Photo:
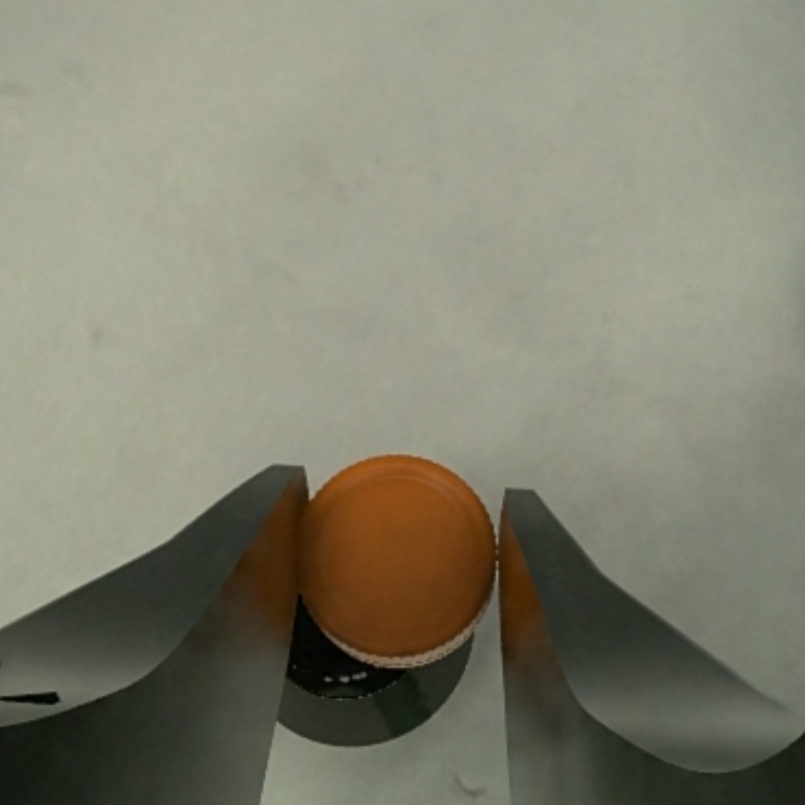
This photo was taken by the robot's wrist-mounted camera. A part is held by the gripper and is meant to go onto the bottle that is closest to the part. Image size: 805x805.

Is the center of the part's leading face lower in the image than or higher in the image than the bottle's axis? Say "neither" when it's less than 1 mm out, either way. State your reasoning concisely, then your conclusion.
Bottom at (398, 568), bottle at (337, 597)
Gap along the axis ≈ 2.7 mm
Pushed straight on, it lands at (399, 571)
Its miss has a component of 26.6 px toward the top of the picture
Scale that way ≈ 6.56 px/mm
Offset = 26.6 / 6.56 = 4.1 mm
=> higher
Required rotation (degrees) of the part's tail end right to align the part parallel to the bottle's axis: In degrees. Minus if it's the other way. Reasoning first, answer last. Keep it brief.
Bottom at (398, 568)
10 mm back along its center line: (396, 558)
If it were straight, that would be at (396, 559)
The difference has a component of 0.2 px left
At about 7.0 px/mm, that's 0.2 / 7.0 = 0.0 mm
Its tail end leans asin(0.0 / 10) = 0° that way
=> 0
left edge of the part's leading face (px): (303, 568)
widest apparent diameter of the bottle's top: 160 px
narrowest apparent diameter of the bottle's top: 154 px
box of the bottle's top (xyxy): [259, 520, 414, 677]
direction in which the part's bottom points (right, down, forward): [0.01, 0.30, 0.95]
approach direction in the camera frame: [0.00, 0.30, 0.95]
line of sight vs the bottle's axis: 8 degrees
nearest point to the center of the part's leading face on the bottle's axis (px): (335, 595)
